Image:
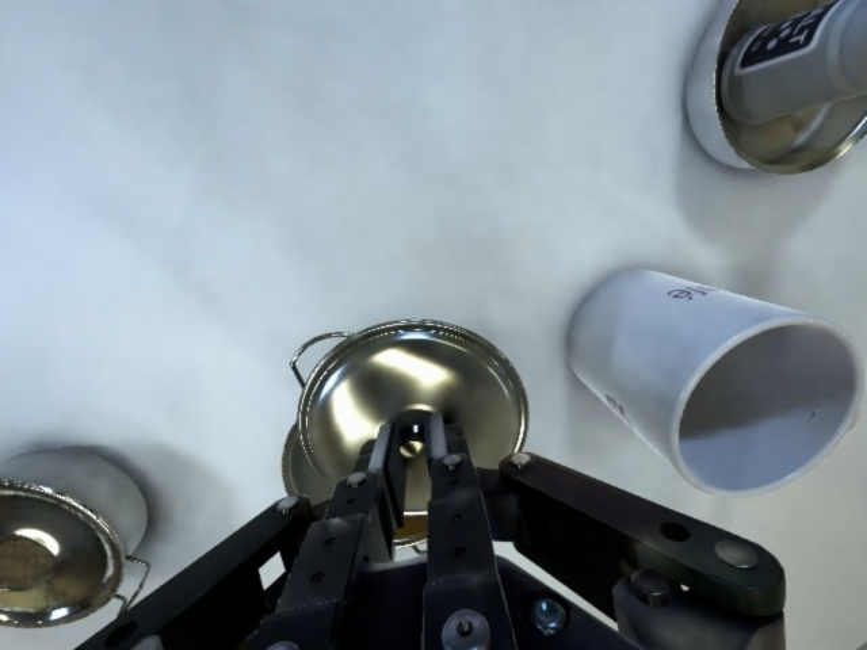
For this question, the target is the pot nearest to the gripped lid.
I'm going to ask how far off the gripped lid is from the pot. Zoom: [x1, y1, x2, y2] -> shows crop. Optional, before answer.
[110, 130, 630, 650]
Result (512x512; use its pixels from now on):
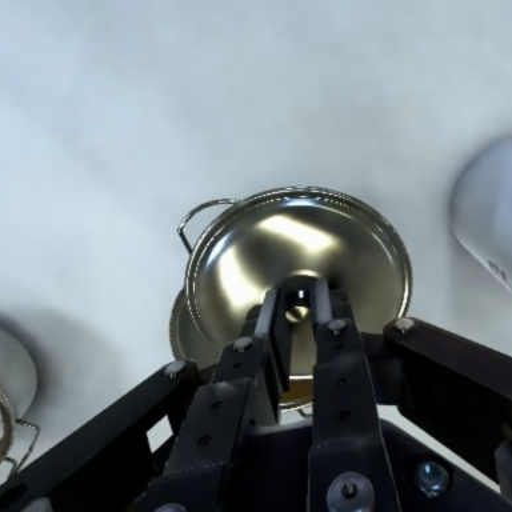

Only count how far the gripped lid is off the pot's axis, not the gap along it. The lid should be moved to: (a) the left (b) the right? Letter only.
a

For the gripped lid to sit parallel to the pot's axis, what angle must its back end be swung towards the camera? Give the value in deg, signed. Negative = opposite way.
2
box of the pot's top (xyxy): [168, 239, 378, 413]
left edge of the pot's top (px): (169, 343)

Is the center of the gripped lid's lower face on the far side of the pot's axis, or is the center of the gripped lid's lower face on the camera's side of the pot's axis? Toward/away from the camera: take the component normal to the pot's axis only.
camera's side

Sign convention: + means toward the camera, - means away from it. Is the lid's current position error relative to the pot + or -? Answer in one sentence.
The error is +.
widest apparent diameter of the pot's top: 211 px
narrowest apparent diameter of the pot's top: 174 px

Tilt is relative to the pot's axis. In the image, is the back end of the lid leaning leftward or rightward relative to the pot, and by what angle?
Leftward, 3°

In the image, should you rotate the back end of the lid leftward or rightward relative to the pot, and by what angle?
Rightward, 3°
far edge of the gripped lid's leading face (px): (304, 380)
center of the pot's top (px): (277, 333)
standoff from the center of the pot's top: 5.3 mm
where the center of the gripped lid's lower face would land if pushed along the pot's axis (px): (299, 286)
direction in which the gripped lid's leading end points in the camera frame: [-0.06, -0.34, 0.94]
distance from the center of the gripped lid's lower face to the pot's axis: 26.2 mm
